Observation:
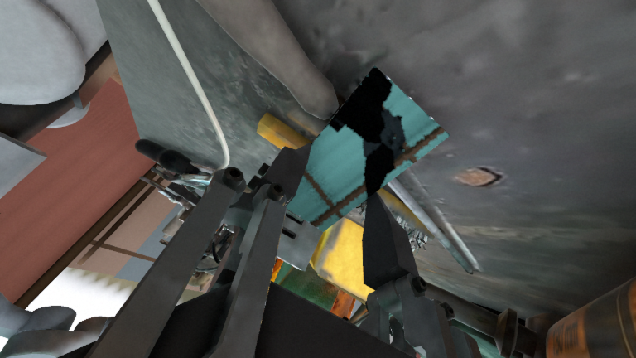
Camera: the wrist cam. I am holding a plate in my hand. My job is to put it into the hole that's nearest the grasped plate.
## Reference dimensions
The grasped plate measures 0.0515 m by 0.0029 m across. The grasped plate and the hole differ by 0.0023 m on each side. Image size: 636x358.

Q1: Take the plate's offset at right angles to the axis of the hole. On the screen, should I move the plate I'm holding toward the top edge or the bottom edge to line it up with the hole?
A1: top
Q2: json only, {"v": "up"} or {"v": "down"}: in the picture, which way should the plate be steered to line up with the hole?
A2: {"v": "up"}
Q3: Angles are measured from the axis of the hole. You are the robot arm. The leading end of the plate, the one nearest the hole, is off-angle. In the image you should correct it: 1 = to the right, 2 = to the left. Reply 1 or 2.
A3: 1
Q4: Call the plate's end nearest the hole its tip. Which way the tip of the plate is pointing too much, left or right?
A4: It points too much to the left.
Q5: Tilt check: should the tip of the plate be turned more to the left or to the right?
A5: right
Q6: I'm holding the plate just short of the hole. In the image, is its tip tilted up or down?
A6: Down
